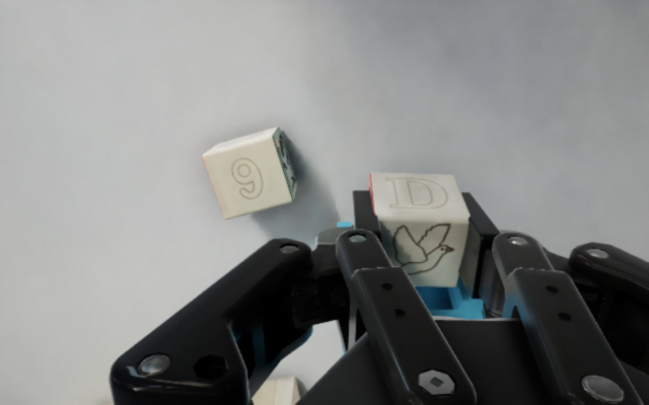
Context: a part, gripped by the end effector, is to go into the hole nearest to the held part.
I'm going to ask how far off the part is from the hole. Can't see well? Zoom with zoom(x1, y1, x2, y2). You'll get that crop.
zoom(280, 130, 490, 340)
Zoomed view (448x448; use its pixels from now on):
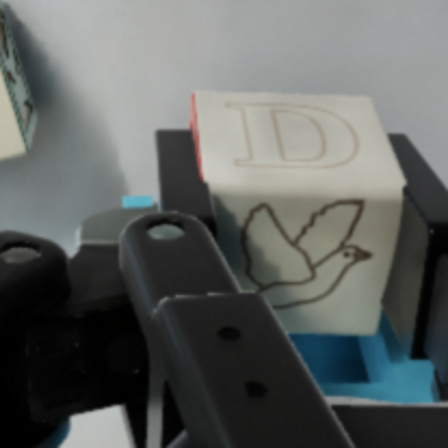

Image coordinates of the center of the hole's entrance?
[285, 314]

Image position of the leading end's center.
[271, 279]

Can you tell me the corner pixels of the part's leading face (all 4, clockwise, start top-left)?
[180, 225], [344, 231], [377, 341], [187, 334]

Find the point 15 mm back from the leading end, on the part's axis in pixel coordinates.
[281, 209]

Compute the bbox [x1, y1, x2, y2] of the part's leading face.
[180, 225, 377, 341]

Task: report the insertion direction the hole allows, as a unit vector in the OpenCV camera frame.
[0.03, 0.76, 0.65]

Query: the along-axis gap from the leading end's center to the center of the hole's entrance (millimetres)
8

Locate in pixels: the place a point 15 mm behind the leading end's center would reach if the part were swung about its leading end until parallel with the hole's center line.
[278, 217]

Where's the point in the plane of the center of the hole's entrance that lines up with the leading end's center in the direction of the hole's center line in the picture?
[267, 311]

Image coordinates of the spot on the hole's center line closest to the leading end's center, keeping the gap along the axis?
[289, 282]

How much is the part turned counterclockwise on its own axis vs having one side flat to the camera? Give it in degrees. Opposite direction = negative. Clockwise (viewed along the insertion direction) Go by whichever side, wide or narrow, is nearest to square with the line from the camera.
+11.9

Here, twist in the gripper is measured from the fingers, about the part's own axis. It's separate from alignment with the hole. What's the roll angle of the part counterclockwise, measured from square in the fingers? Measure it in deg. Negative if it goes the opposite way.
-1.1

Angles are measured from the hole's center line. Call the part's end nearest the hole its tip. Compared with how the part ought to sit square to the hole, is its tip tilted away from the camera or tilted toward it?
Toward it

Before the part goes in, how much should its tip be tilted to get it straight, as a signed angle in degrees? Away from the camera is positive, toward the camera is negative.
+8.2°
